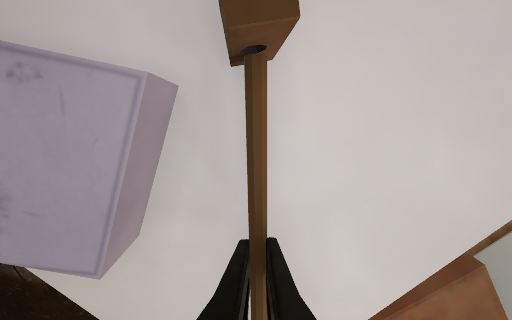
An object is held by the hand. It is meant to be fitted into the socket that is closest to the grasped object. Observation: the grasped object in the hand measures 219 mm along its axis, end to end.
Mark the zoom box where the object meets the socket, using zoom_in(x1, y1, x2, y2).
zoom_in(190, 10, 300, 120)
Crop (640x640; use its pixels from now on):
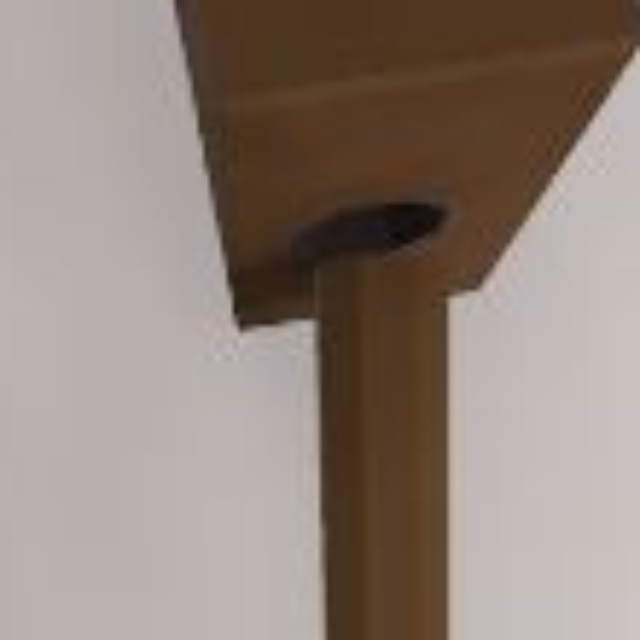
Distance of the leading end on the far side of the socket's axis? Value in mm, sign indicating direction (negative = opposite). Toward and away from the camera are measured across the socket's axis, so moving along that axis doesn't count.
1.7
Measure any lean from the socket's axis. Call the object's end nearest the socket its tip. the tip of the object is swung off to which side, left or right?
right
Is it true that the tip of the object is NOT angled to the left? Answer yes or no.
yes
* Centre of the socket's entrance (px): [369, 232]
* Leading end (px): [380, 272]
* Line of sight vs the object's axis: 76.5 degrees
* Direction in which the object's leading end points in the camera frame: [-0.01, -0.97, -0.24]
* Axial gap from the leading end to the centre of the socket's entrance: 2.0 mm
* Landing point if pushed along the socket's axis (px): [375, 239]
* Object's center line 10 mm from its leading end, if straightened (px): [406, 432]
